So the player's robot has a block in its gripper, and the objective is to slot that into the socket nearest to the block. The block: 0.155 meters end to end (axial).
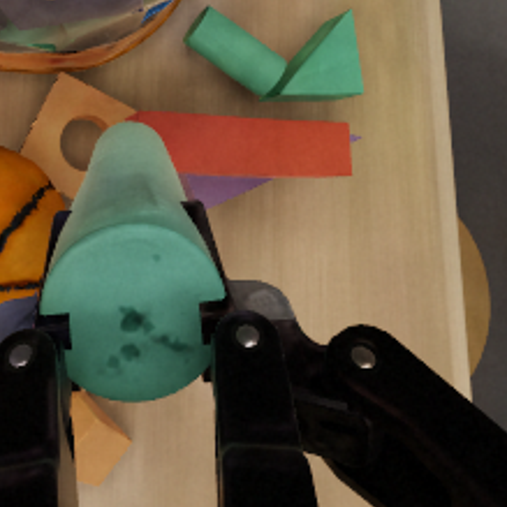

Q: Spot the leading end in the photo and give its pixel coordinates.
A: (130, 157)
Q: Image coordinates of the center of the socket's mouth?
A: (87, 142)
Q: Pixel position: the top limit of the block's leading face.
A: (130, 120)
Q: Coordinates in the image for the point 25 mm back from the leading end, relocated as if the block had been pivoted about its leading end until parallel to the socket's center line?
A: (144, 153)
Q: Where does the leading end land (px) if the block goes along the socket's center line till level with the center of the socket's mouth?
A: (93, 166)
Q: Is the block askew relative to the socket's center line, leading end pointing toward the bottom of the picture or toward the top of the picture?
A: up
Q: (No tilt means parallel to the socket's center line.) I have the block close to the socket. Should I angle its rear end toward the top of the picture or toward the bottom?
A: Top
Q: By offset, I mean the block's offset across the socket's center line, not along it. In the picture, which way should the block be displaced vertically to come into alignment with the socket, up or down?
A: Up
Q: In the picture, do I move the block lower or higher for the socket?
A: Move it higher in the picture.
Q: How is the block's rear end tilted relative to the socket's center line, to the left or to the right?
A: left
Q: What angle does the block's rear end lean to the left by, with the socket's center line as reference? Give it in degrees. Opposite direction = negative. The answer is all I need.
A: 15
